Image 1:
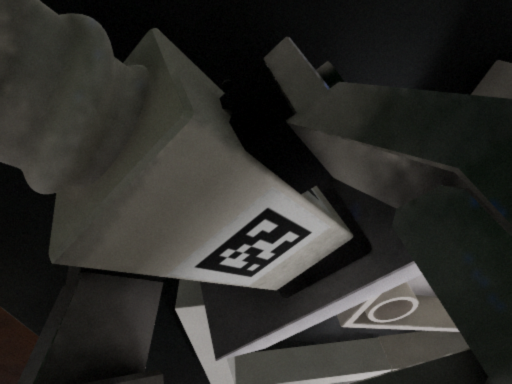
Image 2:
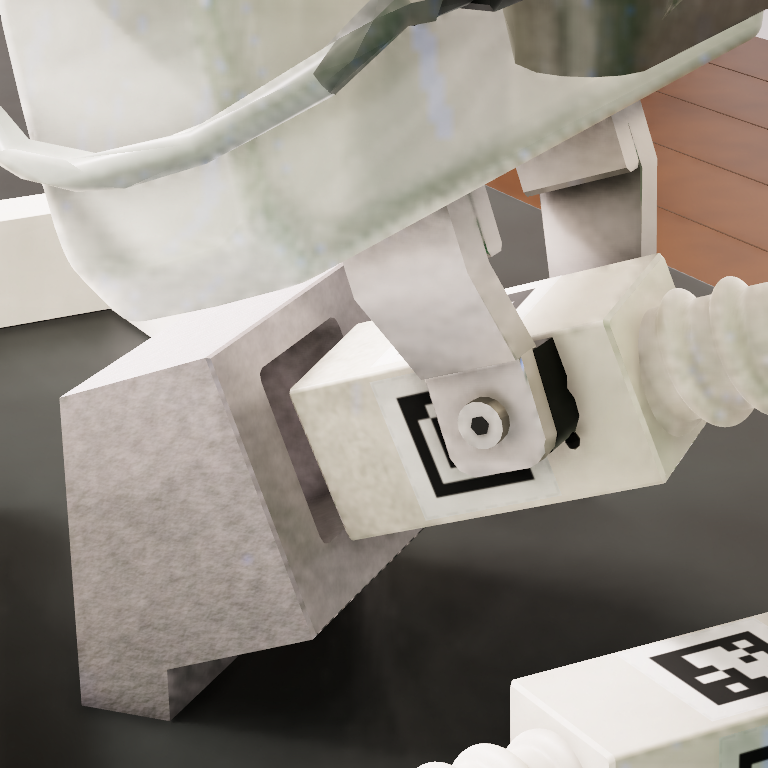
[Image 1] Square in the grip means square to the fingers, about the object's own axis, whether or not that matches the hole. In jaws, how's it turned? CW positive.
-7.6°
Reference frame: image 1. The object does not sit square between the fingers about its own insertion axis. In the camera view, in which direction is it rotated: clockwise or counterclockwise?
Counterclockwise
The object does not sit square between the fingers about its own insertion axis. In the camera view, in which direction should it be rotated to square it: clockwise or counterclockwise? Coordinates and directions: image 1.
Clockwise
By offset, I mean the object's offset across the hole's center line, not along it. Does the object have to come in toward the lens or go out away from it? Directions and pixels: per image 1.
in
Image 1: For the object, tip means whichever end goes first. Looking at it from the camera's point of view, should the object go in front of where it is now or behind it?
front
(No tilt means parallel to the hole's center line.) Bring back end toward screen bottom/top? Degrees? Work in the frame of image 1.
Toward screen bottom, 3.2°
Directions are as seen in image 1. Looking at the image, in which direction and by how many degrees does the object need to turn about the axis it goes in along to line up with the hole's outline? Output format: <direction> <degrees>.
clockwise 5.3
